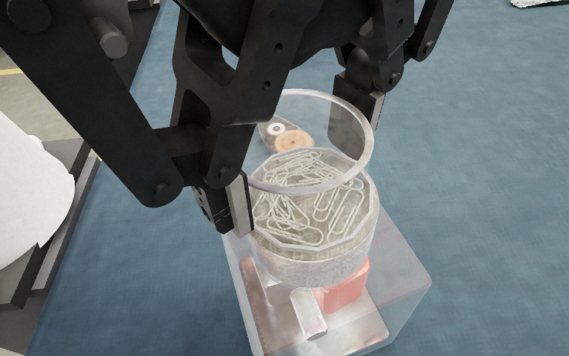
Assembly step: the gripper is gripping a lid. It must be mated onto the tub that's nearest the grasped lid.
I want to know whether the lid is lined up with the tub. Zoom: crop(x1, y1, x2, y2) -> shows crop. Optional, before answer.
crop(160, 80, 420, 340)
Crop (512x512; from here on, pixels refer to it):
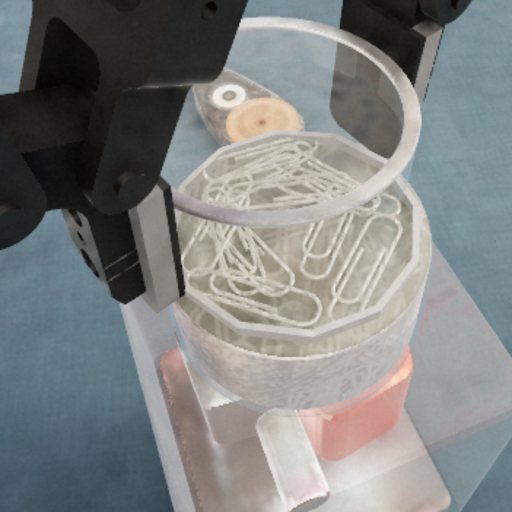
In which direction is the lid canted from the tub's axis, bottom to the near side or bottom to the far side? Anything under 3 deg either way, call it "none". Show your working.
If it were straight, the lid would be seen about 43° from end-on
It's seen about 45° from end-on
Its back end leans 45 - 43 = 2° to the far side, so its bottom points to the near side
So: none
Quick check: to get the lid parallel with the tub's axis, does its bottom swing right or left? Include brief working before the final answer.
Bottom at [265, 147]
10 mm back along its center line: [265, 111]
If it were straight, that would be at [262, 113]
The difference has a component of 2.3 px right
At about 4.95 px/mm, that's 2.3 / 4.95 = 0.5 mm
Its back end leans asin(0.5 / 10) = 3° that way, so its bottom points left
So: Right
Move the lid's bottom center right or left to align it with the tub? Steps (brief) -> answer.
Bottom at [265, 147], tub at [291, 220]
Gap along the axis ≈ 10.2 mm
Pushed straight on, it lands at [267, 178]
Its miss has a component of 21.4 px left
Scale that way ≈ 4.56 px/mm
Offset = 21.4 / 4.56 = 4.7 mm
So: Right
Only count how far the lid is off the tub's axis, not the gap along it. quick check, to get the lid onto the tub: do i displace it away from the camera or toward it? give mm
toward the camera, 12.1 mm
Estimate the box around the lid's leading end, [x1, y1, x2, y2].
[123, 58, 410, 264]
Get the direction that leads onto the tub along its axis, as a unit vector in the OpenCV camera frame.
[0.08, 0.63, 0.77]
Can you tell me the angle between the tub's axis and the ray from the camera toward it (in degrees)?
37
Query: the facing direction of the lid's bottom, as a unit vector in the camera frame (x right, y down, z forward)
[0.03, 0.66, 0.75]
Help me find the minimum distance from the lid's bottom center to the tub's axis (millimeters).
13.0
